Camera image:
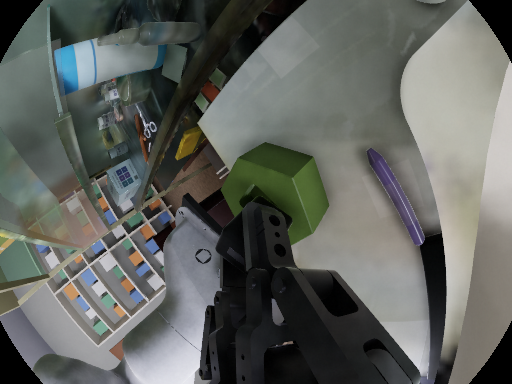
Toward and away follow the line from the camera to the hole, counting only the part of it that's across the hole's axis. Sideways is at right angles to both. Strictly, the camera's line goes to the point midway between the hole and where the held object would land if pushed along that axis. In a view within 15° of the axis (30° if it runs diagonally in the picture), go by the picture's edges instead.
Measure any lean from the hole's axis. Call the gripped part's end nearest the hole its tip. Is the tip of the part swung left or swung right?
It's swung left.
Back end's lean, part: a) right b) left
a
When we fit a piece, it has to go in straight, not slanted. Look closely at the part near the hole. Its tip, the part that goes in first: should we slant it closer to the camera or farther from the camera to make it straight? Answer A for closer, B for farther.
A
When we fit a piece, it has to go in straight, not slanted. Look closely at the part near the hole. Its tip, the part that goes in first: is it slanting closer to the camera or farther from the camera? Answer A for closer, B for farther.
B
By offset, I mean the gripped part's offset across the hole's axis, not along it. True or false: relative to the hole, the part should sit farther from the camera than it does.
True
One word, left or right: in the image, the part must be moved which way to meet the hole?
left
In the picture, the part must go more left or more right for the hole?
More left
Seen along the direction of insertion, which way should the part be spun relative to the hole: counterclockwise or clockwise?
It should be spun clockwise.
